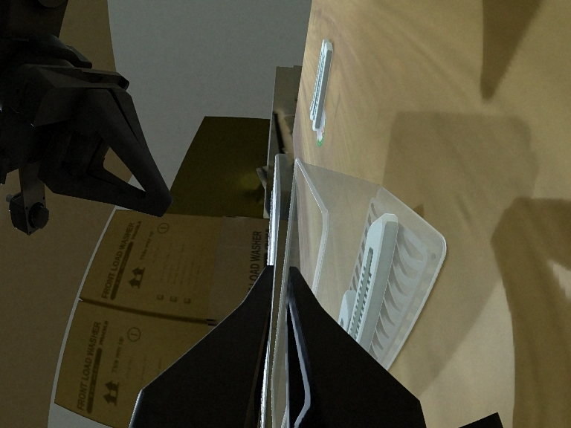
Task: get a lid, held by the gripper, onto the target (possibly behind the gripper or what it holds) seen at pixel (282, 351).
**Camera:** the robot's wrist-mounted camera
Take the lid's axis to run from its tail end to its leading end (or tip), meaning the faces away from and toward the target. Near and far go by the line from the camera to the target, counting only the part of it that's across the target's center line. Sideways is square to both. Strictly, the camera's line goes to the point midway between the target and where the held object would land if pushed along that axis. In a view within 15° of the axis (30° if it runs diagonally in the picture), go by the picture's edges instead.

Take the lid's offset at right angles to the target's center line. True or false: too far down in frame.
False
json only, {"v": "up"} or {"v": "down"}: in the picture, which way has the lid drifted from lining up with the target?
{"v": "up"}
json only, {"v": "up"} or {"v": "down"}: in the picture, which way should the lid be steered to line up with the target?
{"v": "down"}
